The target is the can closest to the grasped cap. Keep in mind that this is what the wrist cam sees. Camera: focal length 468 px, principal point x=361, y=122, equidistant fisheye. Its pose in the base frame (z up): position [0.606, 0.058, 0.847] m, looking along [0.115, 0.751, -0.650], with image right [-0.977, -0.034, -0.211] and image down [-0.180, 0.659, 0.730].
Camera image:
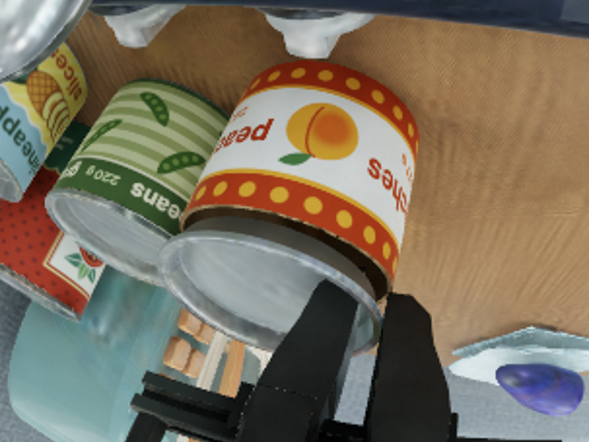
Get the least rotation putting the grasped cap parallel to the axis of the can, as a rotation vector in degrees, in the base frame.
[-9, 1, 0]
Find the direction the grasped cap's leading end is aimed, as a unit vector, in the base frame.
[0.02, 0.16, -0.99]
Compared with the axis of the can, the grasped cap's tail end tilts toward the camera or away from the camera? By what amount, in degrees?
toward, 9°
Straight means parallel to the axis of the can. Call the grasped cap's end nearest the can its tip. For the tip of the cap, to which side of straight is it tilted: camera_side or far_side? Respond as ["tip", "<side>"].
["tip", "far_side"]
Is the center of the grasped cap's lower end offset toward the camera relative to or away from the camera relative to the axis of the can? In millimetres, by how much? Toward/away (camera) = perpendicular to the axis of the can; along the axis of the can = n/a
away, 0.8 mm
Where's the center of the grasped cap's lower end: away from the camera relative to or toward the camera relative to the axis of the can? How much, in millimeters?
away, 0.8 mm
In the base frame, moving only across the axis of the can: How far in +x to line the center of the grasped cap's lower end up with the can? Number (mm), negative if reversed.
-0.9
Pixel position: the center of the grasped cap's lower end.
x=274, y=283
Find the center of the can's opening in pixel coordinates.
x=282, y=265
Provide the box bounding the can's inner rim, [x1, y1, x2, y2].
[183, 206, 387, 307]
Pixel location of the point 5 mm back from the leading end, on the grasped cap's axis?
x=269, y=297
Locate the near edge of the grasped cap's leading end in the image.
x=292, y=228
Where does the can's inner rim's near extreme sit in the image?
x=298, y=220
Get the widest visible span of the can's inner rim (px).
213 px
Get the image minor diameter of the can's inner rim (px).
78 px
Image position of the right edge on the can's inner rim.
x=383, y=297
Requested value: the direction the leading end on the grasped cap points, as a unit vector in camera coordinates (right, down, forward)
[0.18, -0.62, 0.76]
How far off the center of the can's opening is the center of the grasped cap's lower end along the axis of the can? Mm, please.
5.9 mm
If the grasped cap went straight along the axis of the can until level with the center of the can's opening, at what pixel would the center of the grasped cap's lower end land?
x=280, y=265
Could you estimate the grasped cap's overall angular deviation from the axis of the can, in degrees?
9°
